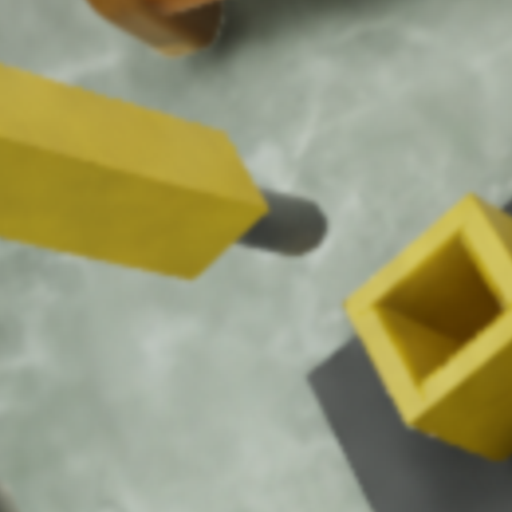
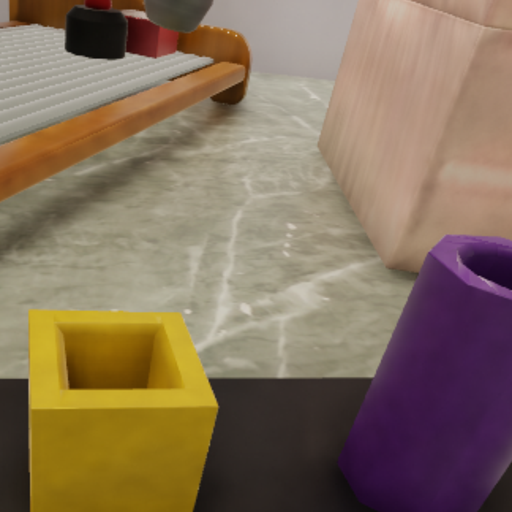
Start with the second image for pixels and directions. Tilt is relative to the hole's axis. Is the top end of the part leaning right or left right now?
Right
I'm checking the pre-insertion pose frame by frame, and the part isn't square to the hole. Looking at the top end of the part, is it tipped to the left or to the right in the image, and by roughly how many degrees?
To the right, about 7°
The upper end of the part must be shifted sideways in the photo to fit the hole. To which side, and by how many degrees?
Left, 7°
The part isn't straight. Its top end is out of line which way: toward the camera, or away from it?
toward
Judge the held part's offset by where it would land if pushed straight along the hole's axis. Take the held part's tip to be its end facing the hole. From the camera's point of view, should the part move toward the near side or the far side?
Toward the near side.
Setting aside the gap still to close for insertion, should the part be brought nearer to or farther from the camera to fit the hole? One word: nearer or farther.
nearer
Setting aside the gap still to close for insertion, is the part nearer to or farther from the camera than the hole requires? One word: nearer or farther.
farther
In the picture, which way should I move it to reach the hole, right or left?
left
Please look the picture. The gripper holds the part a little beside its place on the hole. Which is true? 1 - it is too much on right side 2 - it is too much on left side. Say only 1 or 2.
1
